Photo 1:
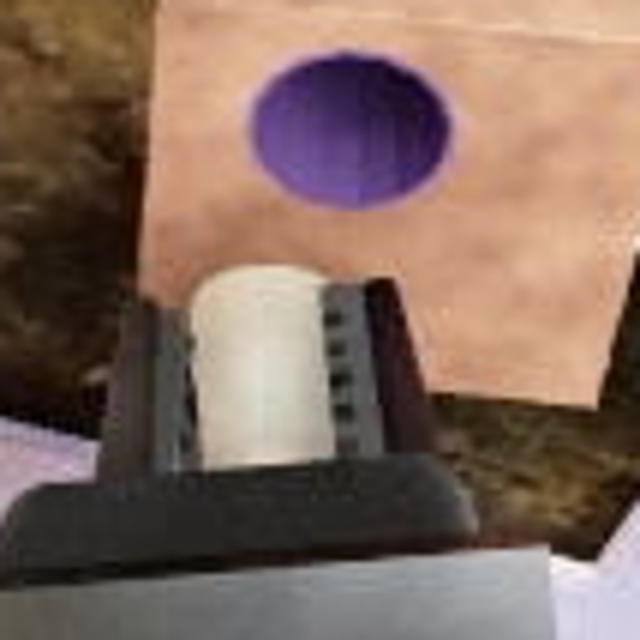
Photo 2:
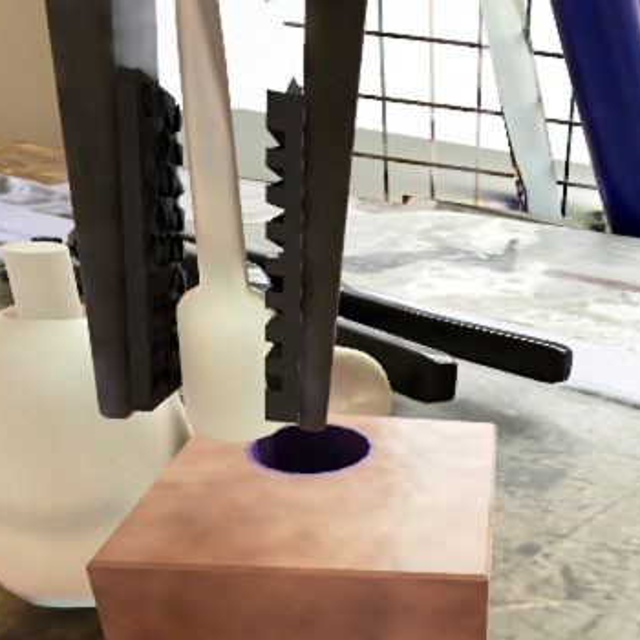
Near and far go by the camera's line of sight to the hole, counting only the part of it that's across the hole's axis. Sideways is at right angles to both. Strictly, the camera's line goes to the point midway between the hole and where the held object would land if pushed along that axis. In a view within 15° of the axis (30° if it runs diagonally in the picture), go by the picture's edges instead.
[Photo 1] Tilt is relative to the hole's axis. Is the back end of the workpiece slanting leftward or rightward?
It slants rightward.
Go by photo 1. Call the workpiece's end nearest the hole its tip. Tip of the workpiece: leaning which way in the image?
Left
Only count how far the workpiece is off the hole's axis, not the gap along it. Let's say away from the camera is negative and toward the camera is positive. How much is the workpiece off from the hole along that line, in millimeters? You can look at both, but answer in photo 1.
-11.4 mm
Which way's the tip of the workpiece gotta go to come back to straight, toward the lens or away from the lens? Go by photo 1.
Away
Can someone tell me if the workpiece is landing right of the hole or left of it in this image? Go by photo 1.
It's landing left of it.
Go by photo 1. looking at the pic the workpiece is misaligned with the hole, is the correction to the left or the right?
to the right
